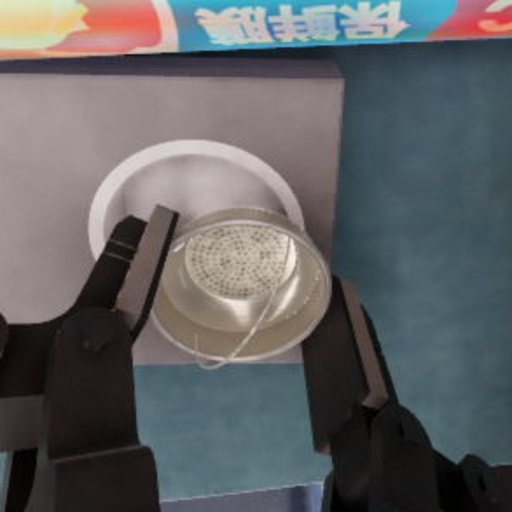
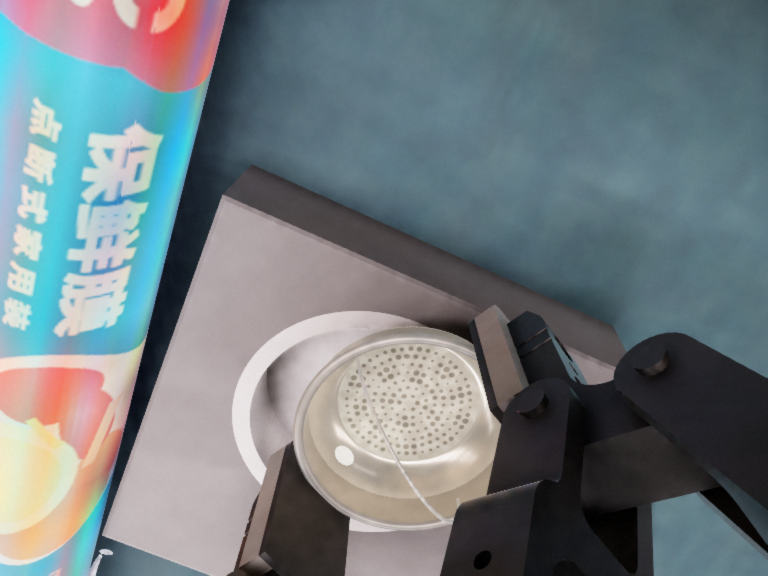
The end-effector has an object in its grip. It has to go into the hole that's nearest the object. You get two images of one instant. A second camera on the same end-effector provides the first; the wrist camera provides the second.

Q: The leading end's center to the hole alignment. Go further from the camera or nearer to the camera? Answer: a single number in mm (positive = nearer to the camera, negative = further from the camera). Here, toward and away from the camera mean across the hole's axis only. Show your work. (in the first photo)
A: The first photo: leading end at (241, 257), hole at (198, 238)
The second photo: leading end at (408, 402), hole at (364, 430)
Let g be the gap along the axis, d the offset away from the first photo's camera, and s the offset to the right in the first photo
s ≈ 14.4 mm
In the first photo it looks 2.5 mm out along the axis: 0.61 g + 0.79 d - 0.07 s = 2.5
In the second photo it looks 9.5 mm across the axis (right is positive): 0.89 d + 0.46 s = 9.5
Solving: g = 1.6 mm, d = 3.2 mm
=> 3.2
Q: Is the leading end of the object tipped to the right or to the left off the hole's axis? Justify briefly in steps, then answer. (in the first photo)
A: Leading end at (241, 257)
30 mm back along its center line: (238, 346)
If it were straight, that would be at (231, 342)
The difference has a component of 7.4 px to the right
At about 4.13 px/mm, that's 7.4 / 4.13 = 1.8 mm
Its tail end leans asin(1.8 / 30) = 3° that way, so its leading end points to the left
=> Left
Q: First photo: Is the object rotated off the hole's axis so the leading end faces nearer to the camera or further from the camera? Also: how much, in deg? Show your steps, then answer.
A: Leading end at (241, 257)
30 mm back along its center line: (238, 346)
If it were straight, that would be at (231, 342)
The difference has a component of 4.1 px further from the camera
At about 3.24 px/mm, that's 4.1 / 3.24 = 1.3 mm
Its tail end leans asin(1.3 / 30) = 2° that way, so its leading end points nearer to the camera
=> Nearer, 2°
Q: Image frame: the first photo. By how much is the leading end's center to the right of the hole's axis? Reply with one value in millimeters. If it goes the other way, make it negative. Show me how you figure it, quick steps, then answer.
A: Leading end at (241, 257), hole at (198, 238)
Gap along the axis ≈ 1.4 mm
Pushed straight in, it lands at (242, 254)
Its miss has a component of 46.2 px to the right
Scale that way ≈ 3.22 px/mm
Offset = 46.2 / 3.22 = 14.3 mm
=> 14.3
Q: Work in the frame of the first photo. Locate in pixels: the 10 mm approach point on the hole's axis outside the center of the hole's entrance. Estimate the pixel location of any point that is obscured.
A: (191, 260)
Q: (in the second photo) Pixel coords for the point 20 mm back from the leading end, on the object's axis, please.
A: (412, 454)
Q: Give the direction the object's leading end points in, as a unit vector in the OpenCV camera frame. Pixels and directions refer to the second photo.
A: [0.00, -0.40, 0.92]
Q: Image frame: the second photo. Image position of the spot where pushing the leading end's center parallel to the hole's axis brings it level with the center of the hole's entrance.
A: (409, 398)
